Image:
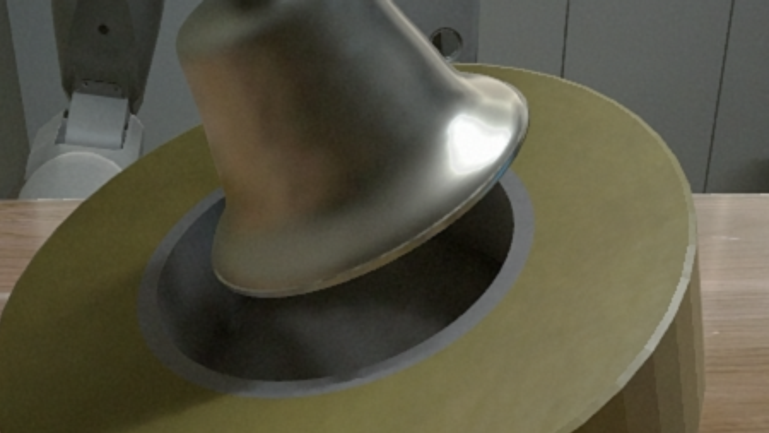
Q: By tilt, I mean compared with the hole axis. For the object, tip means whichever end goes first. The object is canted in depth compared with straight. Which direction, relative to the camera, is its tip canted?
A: Toward the camera
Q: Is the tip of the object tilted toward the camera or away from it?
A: toward
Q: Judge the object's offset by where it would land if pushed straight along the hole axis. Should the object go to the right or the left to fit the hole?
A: It should go to the left.
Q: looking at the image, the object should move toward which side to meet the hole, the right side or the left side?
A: the left side
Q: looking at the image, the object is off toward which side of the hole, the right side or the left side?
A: the right side
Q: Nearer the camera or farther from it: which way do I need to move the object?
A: Nearer the camera.
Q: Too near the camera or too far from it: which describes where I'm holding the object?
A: Too far from it.
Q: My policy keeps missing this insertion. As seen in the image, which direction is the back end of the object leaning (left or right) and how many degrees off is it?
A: Left, 11 degrees
